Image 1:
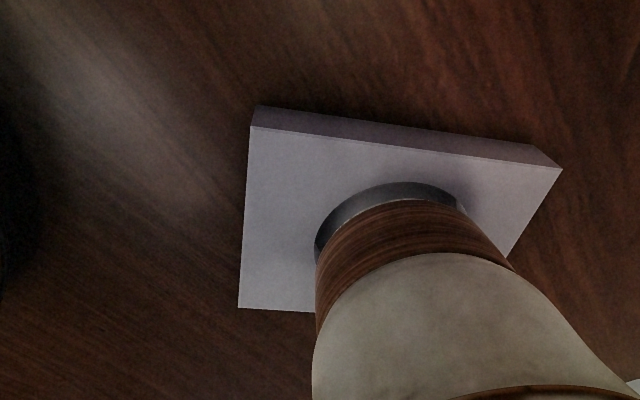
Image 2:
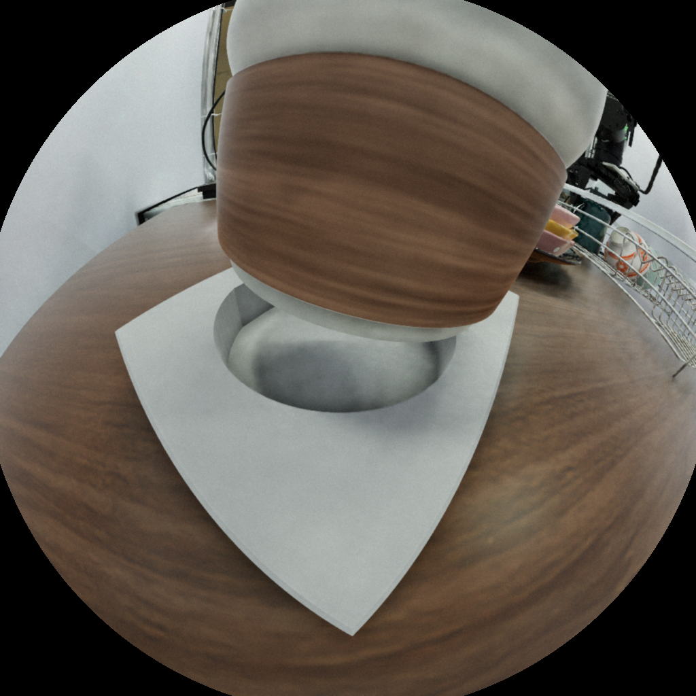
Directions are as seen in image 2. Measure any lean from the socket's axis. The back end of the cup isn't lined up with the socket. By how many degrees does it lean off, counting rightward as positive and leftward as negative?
+8°
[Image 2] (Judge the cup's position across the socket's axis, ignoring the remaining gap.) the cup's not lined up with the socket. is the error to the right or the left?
to the right
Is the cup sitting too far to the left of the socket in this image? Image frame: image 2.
No
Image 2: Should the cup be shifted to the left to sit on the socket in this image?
Yes
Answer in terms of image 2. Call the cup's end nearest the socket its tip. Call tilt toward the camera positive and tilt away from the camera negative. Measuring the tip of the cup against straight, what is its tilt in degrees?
-2°
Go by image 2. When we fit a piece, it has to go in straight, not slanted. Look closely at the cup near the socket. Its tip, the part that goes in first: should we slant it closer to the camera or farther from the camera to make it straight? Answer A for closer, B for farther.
A
